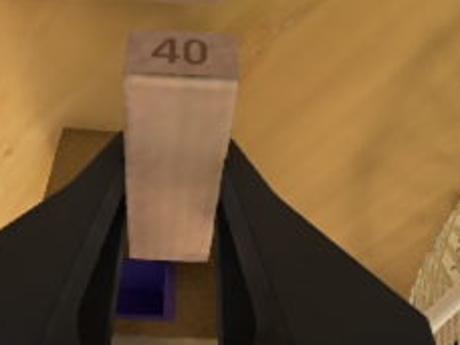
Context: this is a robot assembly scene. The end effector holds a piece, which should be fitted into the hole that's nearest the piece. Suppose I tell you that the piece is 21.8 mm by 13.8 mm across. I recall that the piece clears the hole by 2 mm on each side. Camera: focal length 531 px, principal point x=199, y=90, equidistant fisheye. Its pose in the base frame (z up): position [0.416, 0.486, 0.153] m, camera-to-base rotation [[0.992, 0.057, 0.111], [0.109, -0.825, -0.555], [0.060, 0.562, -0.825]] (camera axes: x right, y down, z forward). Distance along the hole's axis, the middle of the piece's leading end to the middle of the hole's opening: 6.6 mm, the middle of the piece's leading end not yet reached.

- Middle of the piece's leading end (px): x=169, y=240
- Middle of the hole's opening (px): x=119, y=286
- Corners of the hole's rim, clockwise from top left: x=77, y=257, x=167, y=264, x=166, y=316, x=68, y=309
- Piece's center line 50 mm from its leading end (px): x=177, y=112
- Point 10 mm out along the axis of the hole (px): x=119, y=264
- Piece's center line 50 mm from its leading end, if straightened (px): x=186, y=93
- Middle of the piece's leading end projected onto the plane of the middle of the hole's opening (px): x=167, y=254
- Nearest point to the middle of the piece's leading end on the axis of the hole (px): x=119, y=272
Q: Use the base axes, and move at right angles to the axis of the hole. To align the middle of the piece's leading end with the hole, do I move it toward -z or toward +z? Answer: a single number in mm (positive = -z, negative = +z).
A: -11.9
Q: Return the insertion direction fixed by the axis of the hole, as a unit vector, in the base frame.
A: [0.00, -1.00, 0.00]
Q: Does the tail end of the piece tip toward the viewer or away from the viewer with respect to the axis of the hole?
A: Toward
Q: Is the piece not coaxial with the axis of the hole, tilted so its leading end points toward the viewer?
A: No
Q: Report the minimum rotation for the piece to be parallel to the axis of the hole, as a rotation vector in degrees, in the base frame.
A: [-7, 0, -2]
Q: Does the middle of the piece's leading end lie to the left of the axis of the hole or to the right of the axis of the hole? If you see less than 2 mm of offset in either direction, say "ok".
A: Right
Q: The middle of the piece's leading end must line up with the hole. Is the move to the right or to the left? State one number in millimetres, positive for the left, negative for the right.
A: +12.9
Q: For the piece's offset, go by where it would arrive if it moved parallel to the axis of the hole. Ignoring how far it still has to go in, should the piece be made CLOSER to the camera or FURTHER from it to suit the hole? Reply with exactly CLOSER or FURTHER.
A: CLOSER
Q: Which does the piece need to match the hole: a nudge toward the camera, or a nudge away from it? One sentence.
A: It needs a nudge toward the camera.
